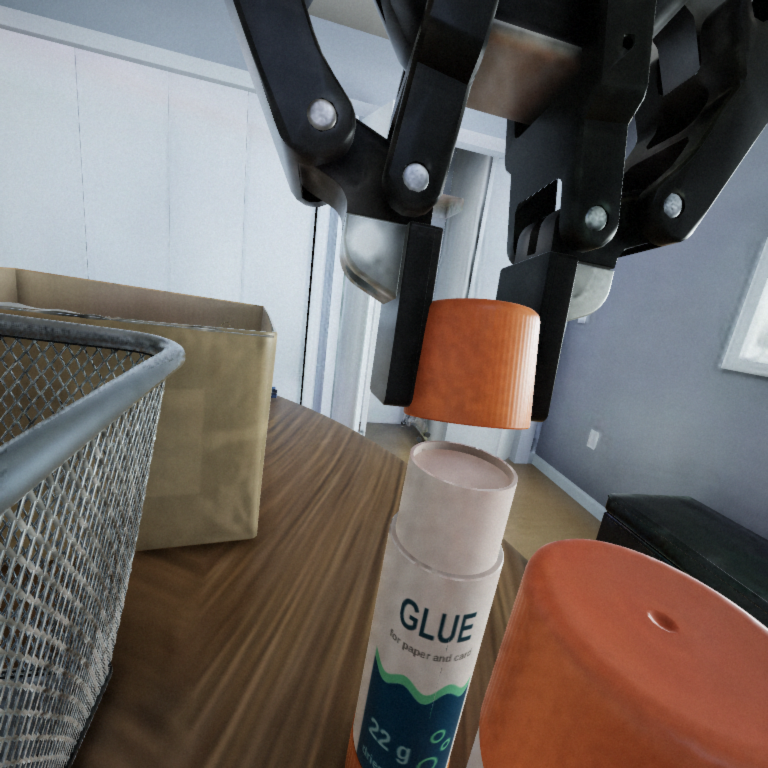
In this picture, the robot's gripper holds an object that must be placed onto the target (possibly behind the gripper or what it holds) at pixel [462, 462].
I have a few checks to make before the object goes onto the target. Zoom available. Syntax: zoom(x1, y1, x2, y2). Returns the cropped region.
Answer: zoom(280, 210, 610, 540)
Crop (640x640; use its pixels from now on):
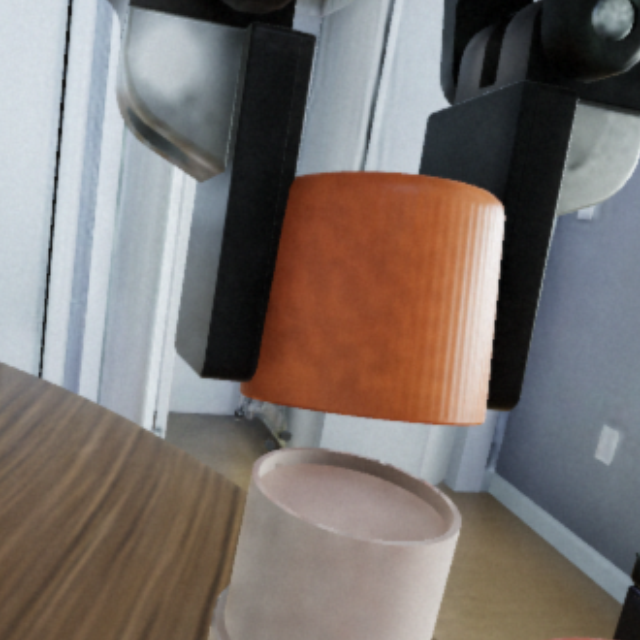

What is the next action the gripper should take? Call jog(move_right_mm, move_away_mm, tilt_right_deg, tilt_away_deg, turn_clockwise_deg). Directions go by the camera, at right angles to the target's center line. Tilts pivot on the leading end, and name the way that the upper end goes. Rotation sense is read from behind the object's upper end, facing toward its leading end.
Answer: jog(1.8, -2.8, 6, -12, 0)

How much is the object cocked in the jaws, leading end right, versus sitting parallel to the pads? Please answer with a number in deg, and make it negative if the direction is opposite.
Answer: 1
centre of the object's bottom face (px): (357, 406)
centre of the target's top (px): (354, 489)
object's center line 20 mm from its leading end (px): (375, 236)
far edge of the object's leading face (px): (362, 399)
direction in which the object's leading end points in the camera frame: [-0.11, 0.99, 0.00]
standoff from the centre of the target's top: 9.0 mm
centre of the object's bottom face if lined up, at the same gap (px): (371, 416)
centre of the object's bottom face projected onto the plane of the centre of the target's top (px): (341, 476)
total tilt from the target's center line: 14°
